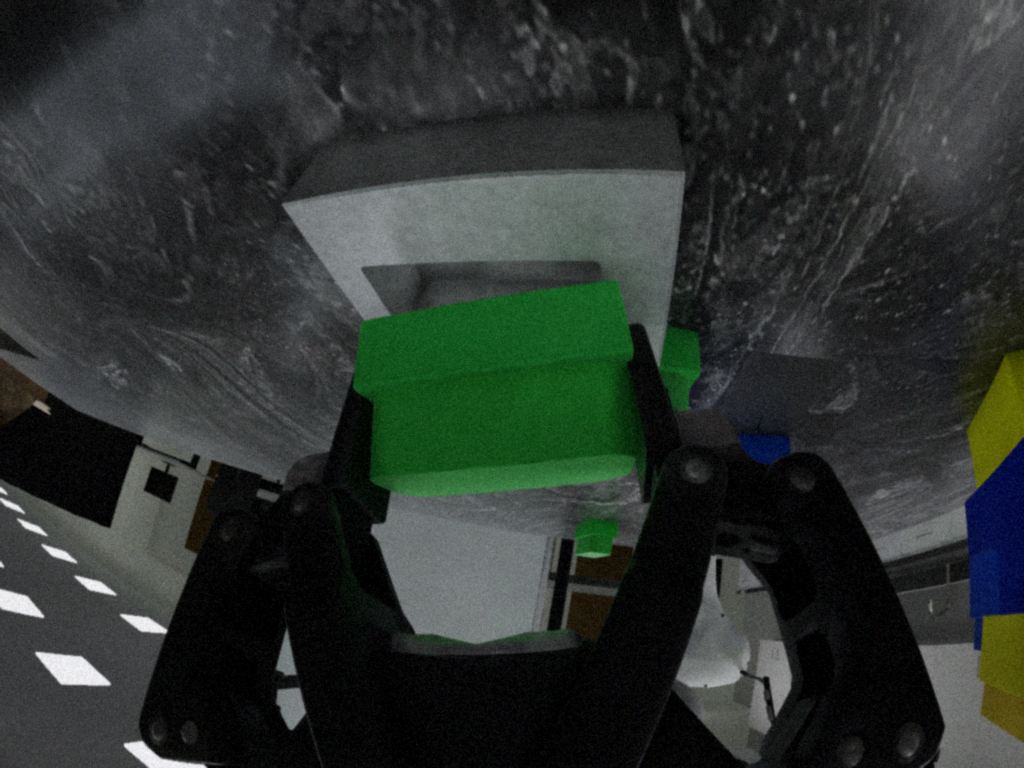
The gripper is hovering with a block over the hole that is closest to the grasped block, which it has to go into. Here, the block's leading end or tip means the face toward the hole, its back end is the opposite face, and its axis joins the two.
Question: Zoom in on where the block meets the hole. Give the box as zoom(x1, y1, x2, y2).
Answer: zoom(240, 120, 700, 580)
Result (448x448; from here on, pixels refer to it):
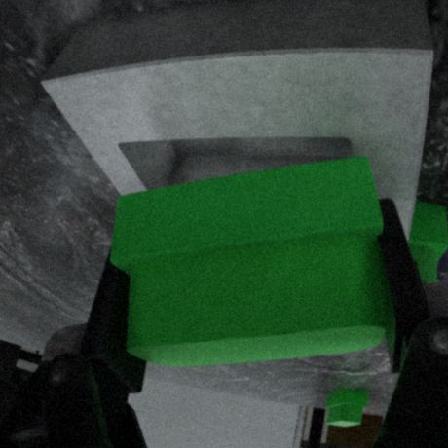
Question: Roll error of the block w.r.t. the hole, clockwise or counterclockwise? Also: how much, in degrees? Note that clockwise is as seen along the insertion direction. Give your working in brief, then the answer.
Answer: Across its leading end, its midline runs from (141, 223) to (367, 190)
Matched to the hole, that would run from (141, 224) to (367, 189)
So it's rolled about 1° clockwise
=> clockwise, 1°
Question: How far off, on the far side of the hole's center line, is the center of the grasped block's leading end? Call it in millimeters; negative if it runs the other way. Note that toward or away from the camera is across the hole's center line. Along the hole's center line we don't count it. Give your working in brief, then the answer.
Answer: Leading end at (249, 206), hole at (237, 177)
Gap along the axis ≈ 10.2 mm
Pushed straight in, it lands at (256, 176)
Its miss has a component of 5.5 px towards the camera
Scale that way ≈ 2.11 px/mm
Offset = 5.5 / 2.11 = 2.6 mm
=> -2.6
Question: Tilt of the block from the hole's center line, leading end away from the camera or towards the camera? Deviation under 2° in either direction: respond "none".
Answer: none
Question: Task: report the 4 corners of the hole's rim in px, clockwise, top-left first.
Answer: (116, 143), (351, 137), (354, 214), (159, 208)
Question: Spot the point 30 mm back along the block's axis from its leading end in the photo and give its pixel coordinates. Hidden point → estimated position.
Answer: (254, 315)
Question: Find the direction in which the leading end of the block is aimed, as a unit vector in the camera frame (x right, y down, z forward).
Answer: [-0.06, -0.91, 0.41]
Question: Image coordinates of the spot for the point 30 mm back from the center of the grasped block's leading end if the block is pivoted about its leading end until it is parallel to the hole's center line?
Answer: (225, 311)
